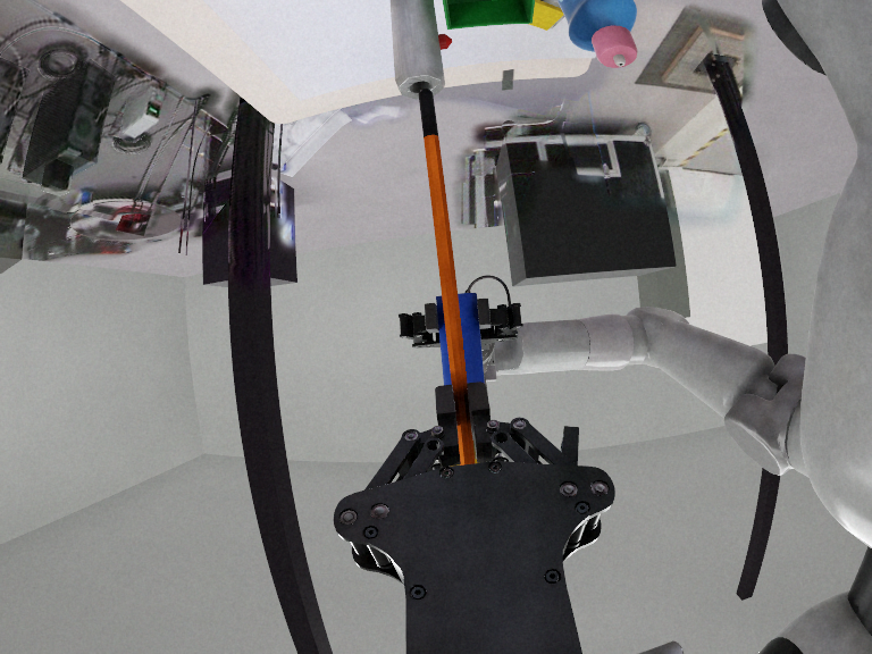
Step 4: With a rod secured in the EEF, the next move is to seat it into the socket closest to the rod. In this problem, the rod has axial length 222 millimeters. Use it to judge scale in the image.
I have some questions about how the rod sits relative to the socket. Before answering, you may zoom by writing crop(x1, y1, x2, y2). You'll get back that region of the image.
crop(370, 40, 490, 160)
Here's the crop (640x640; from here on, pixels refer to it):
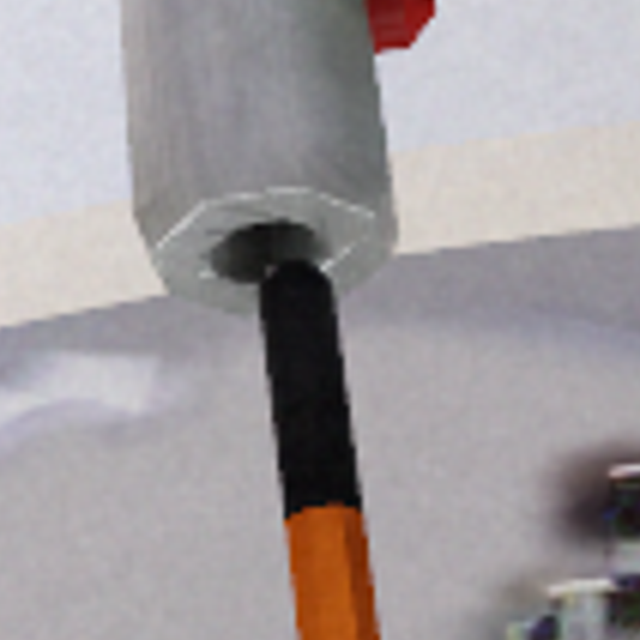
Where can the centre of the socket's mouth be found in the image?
(271, 256)
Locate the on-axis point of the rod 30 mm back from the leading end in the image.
(327, 545)
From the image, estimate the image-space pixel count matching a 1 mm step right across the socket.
10.7
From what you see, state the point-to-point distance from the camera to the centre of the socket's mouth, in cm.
20.5 cm
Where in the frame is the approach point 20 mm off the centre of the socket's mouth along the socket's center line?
(288, 429)
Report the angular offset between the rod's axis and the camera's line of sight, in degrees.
58°
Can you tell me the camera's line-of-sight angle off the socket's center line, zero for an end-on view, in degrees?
55°
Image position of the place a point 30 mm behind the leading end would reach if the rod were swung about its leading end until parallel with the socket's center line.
(320, 541)
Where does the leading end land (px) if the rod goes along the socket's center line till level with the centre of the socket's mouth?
(289, 243)
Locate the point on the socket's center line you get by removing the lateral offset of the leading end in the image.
(273, 281)
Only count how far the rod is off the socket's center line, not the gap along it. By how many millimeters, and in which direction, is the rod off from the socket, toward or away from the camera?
1.9 mm toward the camera
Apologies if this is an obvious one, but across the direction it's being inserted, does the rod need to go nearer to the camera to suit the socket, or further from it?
further
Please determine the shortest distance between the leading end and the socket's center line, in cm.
0.26 cm
